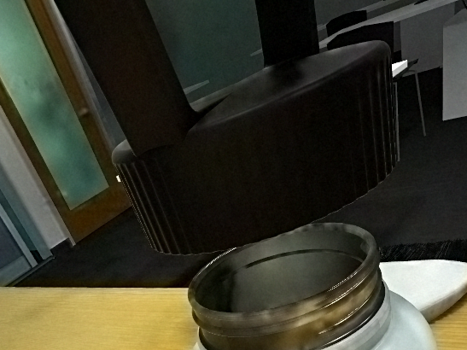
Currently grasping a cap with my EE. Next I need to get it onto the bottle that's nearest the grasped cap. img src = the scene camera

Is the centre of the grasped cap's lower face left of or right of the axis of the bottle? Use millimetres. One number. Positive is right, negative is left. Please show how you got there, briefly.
Leading end at (264, 196), bottle at (276, 263)
Gap along the axis ≈ 20.5 mm
Pushed straight on, it lands at (280, 267)
Its miss has a component of 3.7 px right
Scale that way ≈ 3.35 px/mm
Offset = 3.7 / 3.35 = 1.1 mm
Answer: 1.1
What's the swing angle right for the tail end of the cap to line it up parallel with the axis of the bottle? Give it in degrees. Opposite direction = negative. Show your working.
Leading end at (264, 196)
30 mm back along its center line: (230, 62)
If it were straight, that would be at (232, 61)
The difference has a component of 2.5 px left
At about 4.5 px/mm, that's 2.5 / 4.5 = 0.6 mm
Its tail end leans asin(0.6 / 30) = 1° that way, so its leading end points right
Answer: 1
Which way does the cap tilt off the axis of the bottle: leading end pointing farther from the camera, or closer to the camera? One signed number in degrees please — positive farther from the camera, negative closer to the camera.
-1
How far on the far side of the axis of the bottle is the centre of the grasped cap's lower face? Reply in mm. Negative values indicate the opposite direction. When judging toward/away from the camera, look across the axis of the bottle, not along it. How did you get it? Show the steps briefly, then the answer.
Leading end at (264, 196), bottle at (276, 263)
Gap along the axis ≈ 20.5 mm
Pushed straight on, it lands at (280, 267)
Its miss has a component of 4.9 px closer to the camera
Scale that way ≈ 1.32 px/mm
Offset = 4.9 / 1.32 = 3.7 mm
Answer: -3.7
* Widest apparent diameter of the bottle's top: 196 px
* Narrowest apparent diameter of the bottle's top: 77 px
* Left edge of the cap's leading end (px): (150, 237)
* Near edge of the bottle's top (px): (286, 307)
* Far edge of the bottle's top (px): (268, 231)
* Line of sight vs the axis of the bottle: 68°
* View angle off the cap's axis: 76°
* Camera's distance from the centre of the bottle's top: 14.2 cm
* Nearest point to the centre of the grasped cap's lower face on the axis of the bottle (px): (259, 194)
